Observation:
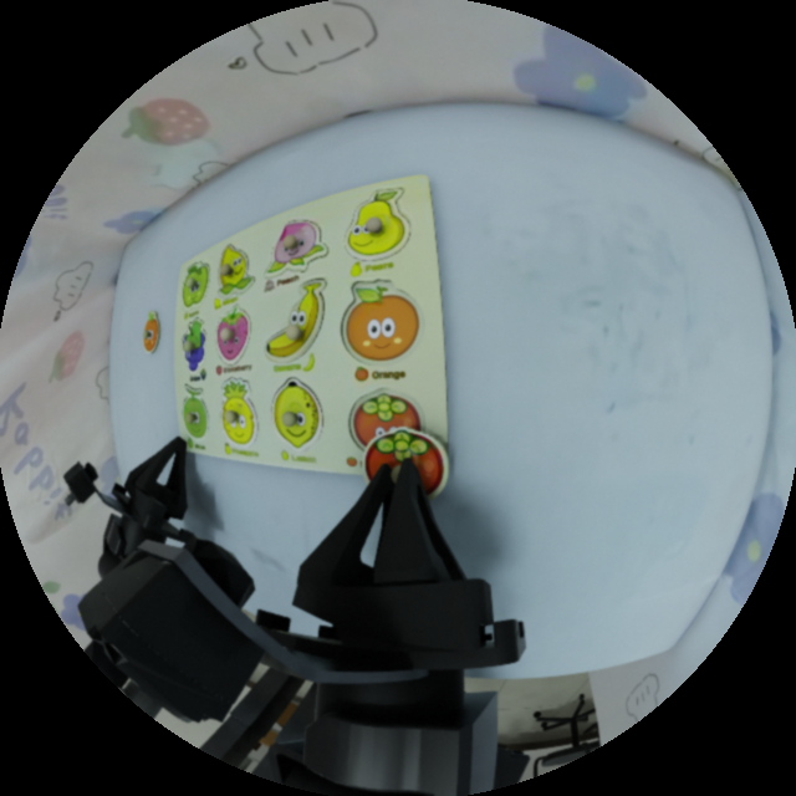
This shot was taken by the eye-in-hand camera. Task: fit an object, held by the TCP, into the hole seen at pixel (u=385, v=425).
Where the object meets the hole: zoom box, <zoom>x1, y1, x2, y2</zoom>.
<zoom>310, 370, 510, 570</zoom>
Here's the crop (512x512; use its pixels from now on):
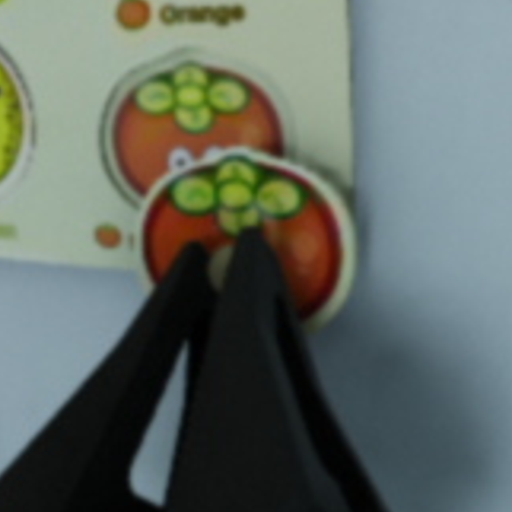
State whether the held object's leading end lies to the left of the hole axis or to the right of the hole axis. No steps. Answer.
Right
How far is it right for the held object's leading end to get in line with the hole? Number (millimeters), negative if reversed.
-18.2
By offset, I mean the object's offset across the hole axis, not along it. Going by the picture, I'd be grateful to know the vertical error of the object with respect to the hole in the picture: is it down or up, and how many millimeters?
Down, 20.3 mm
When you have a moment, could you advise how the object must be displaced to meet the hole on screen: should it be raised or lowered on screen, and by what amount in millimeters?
Raised, 20.3 mm
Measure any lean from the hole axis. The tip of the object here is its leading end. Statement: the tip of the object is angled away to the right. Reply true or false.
true
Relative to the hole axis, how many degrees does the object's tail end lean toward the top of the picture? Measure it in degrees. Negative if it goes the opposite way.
6
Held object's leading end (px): (242, 248)
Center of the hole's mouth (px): (194, 143)
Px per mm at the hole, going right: 3.6
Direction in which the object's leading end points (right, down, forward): [0.33, 0.03, 0.94]
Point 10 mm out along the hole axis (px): (182, 150)
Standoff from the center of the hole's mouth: 21.3 mm
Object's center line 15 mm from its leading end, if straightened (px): (226, 270)
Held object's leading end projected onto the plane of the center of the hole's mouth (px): (261, 222)
